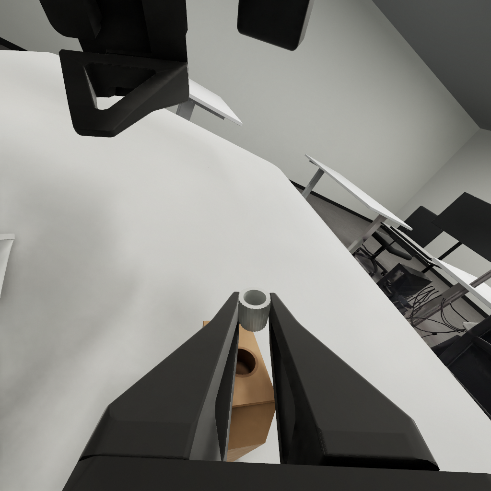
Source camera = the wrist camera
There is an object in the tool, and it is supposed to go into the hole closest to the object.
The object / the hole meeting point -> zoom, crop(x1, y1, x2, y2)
crop(180, 290, 310, 420)
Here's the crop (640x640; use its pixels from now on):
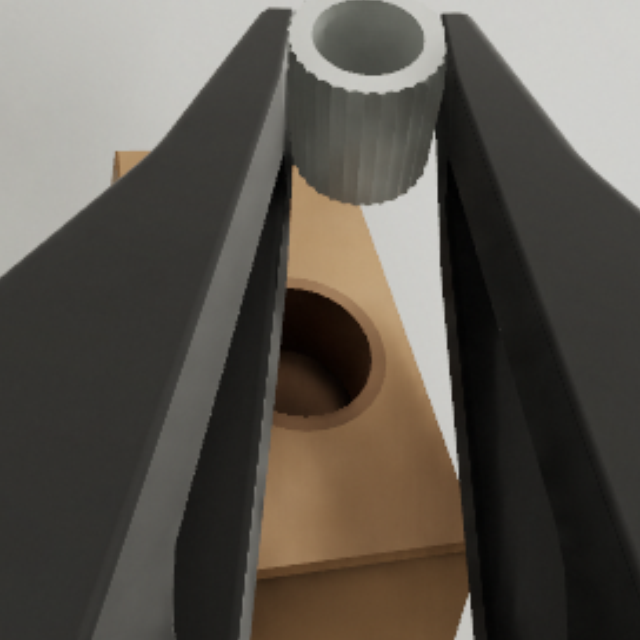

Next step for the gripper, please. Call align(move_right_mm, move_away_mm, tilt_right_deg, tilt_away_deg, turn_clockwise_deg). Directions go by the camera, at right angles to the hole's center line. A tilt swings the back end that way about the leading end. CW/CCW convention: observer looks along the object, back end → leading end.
align(-2.1, -3.5, 6, 9, 0)
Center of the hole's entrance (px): (297, 348)
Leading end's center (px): (358, 154)
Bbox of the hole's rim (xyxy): [221, 287, 371, 417]
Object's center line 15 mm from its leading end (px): (367, 44)
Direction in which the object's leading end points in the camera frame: [-0.04, 0.88, 0.47]
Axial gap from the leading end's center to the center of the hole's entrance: 24 mm
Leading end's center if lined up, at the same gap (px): (333, 172)
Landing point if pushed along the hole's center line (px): (321, 328)
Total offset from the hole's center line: 4 mm
